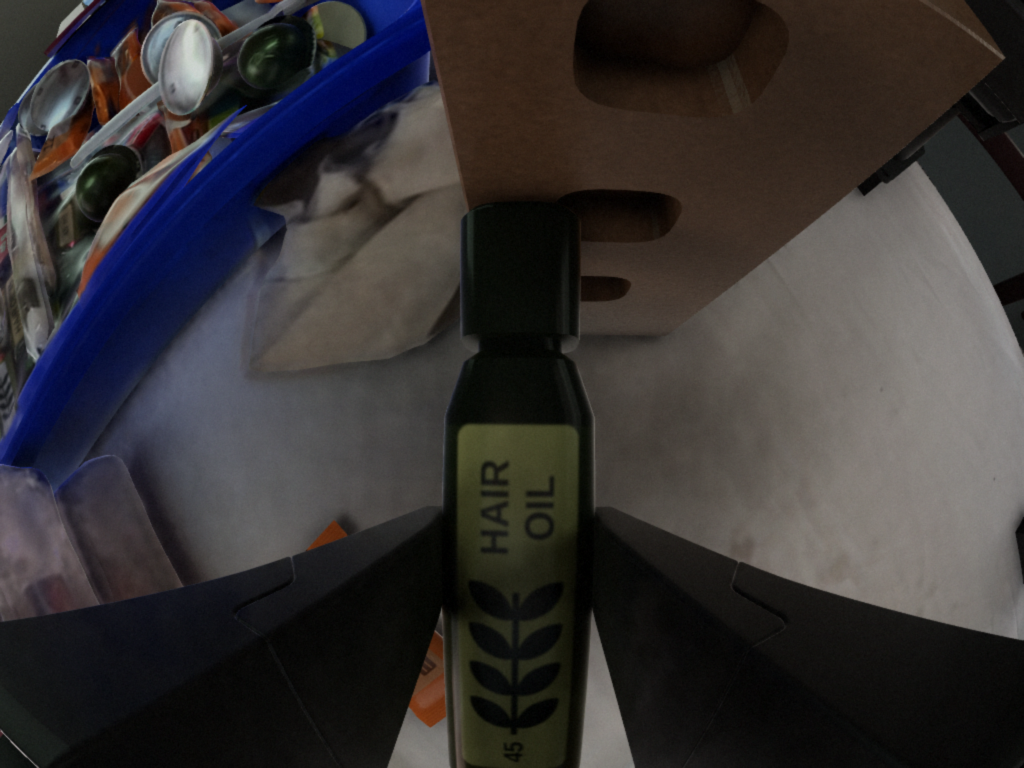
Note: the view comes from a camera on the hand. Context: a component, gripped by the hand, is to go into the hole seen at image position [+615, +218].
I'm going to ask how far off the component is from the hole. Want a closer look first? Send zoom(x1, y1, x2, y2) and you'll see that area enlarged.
zoom(240, 40, 860, 660)
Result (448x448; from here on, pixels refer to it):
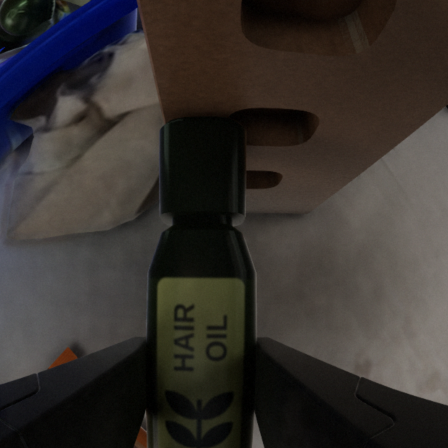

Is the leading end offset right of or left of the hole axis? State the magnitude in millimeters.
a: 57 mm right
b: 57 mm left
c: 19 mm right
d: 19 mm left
d

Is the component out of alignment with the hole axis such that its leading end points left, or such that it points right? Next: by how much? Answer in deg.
1° right

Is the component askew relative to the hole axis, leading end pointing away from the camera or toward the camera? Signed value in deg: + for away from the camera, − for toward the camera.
0

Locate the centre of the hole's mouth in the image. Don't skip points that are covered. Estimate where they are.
(271,129)

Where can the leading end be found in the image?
(203,131)

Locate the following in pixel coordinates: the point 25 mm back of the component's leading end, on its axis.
(202,221)

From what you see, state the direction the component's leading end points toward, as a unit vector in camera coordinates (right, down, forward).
[0.01, -0.99, 0.12]

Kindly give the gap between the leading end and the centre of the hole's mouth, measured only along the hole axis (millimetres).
1

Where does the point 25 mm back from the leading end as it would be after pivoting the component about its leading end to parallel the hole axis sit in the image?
(203,220)

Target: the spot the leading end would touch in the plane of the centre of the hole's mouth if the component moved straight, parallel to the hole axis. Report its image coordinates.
(203,127)
